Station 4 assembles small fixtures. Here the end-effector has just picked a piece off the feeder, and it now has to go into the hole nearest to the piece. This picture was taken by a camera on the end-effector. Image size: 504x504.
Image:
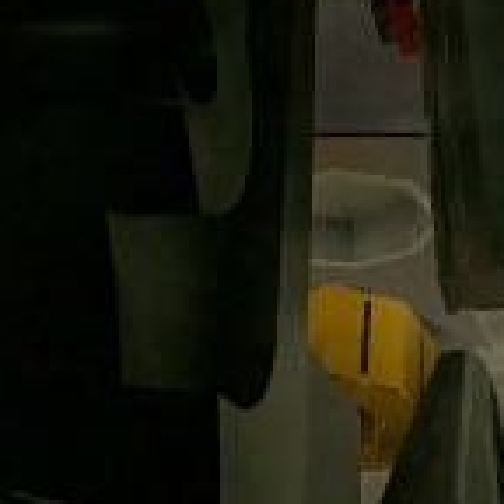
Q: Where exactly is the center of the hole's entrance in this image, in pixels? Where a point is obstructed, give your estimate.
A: (343, 224)

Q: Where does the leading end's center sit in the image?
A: (343, 341)

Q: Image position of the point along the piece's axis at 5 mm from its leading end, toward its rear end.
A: (341, 365)

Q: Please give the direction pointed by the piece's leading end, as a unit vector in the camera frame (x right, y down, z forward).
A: [0.09, -0.71, 0.69]

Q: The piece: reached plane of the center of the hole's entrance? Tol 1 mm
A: No

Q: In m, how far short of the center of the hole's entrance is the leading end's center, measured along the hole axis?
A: 0.0238 m

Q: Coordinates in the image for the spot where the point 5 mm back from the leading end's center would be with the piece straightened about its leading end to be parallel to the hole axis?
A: (343, 368)

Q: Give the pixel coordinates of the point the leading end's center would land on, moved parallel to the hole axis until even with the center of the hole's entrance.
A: (343, 224)

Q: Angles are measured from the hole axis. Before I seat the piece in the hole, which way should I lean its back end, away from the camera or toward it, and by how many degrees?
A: Away from the camera, by 15 degrees.
